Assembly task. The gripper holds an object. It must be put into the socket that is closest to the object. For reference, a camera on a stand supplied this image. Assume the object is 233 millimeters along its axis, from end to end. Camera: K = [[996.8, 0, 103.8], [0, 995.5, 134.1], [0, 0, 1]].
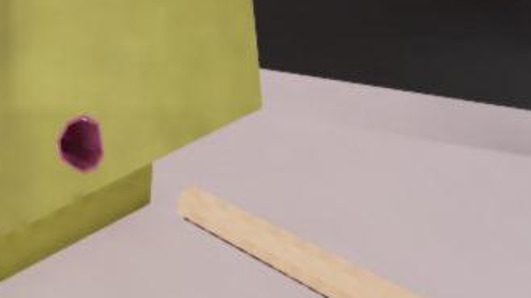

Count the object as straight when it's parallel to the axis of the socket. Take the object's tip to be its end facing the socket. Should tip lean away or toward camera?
away
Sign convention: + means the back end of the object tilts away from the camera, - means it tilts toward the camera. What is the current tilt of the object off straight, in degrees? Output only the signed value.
+2
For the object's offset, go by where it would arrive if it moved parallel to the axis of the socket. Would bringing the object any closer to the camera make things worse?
No
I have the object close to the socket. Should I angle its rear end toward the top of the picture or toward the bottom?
Top
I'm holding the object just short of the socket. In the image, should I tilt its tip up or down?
Down
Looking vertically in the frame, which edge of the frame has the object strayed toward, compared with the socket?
The bottom edge
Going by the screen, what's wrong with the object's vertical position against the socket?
It's low
